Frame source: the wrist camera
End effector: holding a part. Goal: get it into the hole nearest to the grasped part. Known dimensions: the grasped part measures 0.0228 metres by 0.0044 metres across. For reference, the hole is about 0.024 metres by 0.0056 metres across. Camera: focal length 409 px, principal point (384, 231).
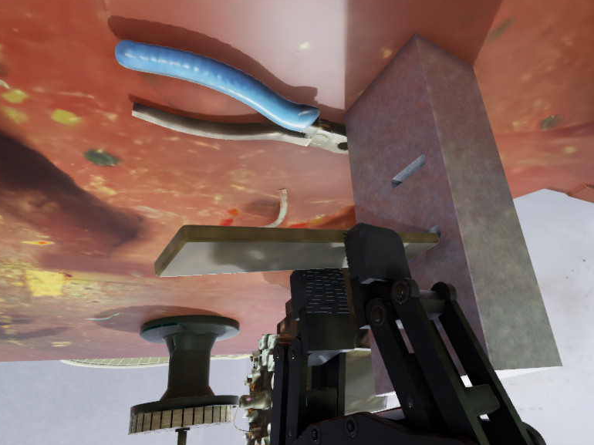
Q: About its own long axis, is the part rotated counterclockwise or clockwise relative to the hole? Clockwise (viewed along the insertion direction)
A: counterclockwise
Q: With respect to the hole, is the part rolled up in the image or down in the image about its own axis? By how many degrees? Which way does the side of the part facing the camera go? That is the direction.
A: up, 3 degrees
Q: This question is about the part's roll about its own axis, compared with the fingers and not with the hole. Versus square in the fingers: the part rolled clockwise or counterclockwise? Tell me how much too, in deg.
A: counterclockwise, 1 degree
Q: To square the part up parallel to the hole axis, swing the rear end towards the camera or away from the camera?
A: away
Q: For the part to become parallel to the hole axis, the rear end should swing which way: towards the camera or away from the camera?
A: away
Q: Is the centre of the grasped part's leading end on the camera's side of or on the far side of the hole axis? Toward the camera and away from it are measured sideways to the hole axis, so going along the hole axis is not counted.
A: camera's side
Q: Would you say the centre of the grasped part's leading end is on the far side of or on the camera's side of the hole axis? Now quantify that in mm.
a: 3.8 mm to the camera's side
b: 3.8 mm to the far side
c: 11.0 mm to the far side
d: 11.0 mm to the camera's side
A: a
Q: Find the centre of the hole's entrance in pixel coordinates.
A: (420, 241)
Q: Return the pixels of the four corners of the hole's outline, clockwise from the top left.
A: (401, 246), (438, 223), (441, 235), (403, 257)
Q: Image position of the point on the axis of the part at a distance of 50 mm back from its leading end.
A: (320, 250)
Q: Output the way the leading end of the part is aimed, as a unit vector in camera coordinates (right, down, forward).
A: [0.70, 0.02, 0.71]
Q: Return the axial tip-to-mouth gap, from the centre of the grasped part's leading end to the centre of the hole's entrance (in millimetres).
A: 3.2 mm
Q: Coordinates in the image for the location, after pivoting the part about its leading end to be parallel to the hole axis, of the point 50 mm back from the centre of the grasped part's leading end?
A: (309, 229)
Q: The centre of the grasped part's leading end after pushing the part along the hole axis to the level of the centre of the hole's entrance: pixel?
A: (424, 250)
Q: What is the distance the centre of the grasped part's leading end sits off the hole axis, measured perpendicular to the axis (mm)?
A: 5.0 mm
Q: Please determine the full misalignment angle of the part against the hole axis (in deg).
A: 12 degrees
